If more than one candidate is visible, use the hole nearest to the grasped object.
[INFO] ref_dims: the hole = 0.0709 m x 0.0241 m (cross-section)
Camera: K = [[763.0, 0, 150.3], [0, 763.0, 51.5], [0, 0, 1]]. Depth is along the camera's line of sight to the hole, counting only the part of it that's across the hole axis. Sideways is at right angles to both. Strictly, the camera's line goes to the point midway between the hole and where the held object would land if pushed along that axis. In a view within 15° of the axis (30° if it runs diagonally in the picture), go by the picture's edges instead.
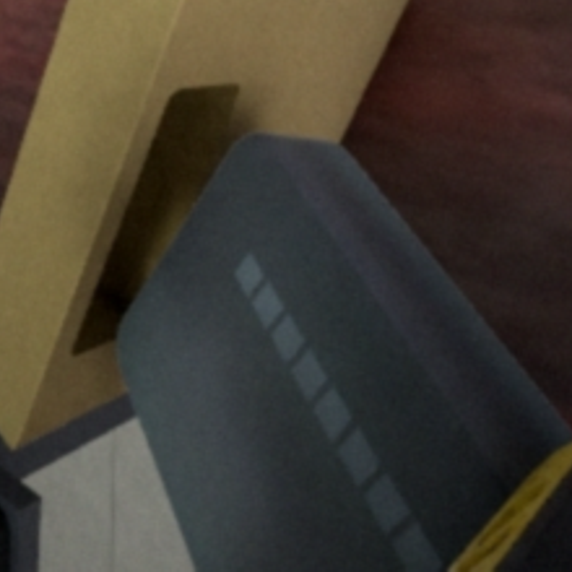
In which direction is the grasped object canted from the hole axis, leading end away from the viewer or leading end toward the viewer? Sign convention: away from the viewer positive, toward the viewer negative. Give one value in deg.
9
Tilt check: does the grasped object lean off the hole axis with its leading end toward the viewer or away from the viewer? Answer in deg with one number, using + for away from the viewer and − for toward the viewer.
9
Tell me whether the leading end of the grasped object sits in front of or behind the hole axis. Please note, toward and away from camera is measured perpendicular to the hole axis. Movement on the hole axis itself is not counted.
behind
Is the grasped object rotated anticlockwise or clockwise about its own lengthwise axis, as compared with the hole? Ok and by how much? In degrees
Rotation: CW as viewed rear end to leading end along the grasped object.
clockwise, 1°
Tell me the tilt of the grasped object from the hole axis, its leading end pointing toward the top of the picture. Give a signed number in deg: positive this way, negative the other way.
18
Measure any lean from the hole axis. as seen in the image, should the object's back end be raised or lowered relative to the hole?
it should be raised.
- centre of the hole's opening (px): x=154, y=223
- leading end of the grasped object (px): x=211, y=237
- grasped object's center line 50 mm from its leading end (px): x=331, y=456
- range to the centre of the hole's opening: 17.6 cm
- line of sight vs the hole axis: 62°
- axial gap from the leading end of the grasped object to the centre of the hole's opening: 10.8 mm
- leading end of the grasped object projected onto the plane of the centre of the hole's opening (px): x=178, y=208
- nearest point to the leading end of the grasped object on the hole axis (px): x=187, y=252
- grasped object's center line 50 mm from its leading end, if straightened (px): x=404, y=402
